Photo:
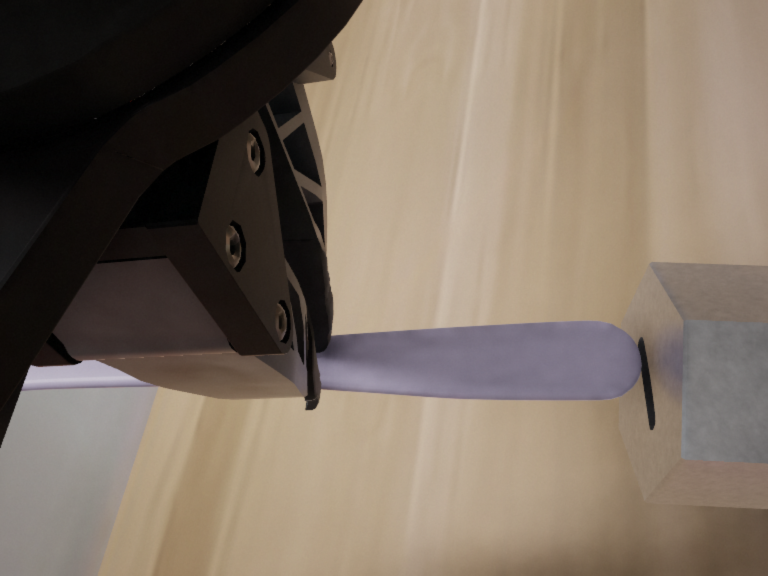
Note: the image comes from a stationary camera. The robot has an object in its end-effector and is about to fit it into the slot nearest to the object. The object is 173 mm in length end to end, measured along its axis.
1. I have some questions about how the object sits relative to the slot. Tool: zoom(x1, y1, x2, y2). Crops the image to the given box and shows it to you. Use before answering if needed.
zoom(320, 136, 760, 576)
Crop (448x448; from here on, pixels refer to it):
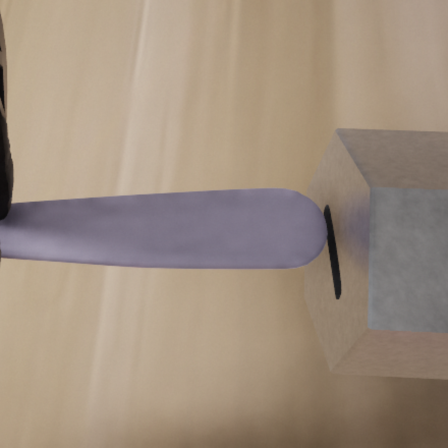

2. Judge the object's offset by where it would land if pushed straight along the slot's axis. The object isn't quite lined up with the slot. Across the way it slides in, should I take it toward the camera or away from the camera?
away

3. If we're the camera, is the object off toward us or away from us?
toward us

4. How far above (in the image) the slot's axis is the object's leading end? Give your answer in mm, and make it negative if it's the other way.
4.6

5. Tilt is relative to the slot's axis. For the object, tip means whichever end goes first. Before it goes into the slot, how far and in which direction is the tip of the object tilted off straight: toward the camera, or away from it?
4° toward the camera

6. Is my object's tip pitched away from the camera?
No.

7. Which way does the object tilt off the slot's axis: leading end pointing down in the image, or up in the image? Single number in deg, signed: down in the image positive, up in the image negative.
-2

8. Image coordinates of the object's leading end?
[326, 227]

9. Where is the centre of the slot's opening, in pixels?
[332, 249]

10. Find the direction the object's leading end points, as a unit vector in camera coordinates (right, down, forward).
[0.99, 0.00, -0.11]

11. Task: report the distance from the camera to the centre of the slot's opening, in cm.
17.8 cm

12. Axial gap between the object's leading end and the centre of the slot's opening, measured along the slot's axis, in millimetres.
1.8 mm

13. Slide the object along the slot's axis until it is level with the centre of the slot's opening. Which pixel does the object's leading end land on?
[334, 228]

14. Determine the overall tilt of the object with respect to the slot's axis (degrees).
4

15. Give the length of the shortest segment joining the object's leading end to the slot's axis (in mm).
4.8
